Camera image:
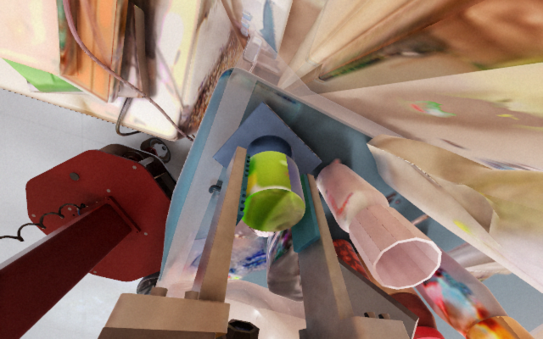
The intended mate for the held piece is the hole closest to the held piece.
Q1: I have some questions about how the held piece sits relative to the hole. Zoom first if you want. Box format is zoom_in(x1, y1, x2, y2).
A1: zoom_in(200, 110, 320, 230)
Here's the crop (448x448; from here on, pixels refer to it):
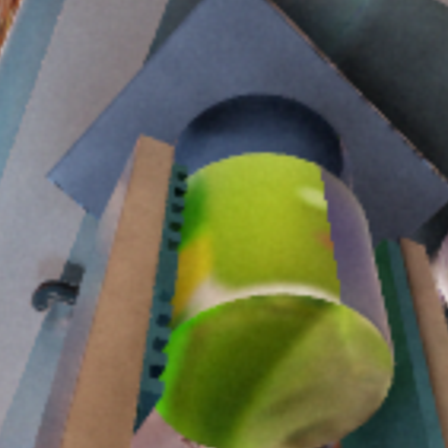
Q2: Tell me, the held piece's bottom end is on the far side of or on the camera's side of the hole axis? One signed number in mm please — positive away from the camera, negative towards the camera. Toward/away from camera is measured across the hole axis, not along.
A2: 1
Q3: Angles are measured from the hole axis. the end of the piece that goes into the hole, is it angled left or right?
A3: left
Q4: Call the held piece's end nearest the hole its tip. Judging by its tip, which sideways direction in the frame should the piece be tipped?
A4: Right
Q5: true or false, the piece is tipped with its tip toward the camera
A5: true
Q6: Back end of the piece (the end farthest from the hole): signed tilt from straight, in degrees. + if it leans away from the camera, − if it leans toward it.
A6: 16°
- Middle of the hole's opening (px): [259, 188]
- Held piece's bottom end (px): [259, 244]
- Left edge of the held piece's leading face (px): [151, 250]
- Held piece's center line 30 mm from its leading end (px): [270, 365]
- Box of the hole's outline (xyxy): [165, 94, 353, 273]
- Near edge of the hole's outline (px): [256, 93]
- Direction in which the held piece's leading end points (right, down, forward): [-0.06, -0.59, 0.80]
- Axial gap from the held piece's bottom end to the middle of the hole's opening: 32 mm
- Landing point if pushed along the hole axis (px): [257, 192]
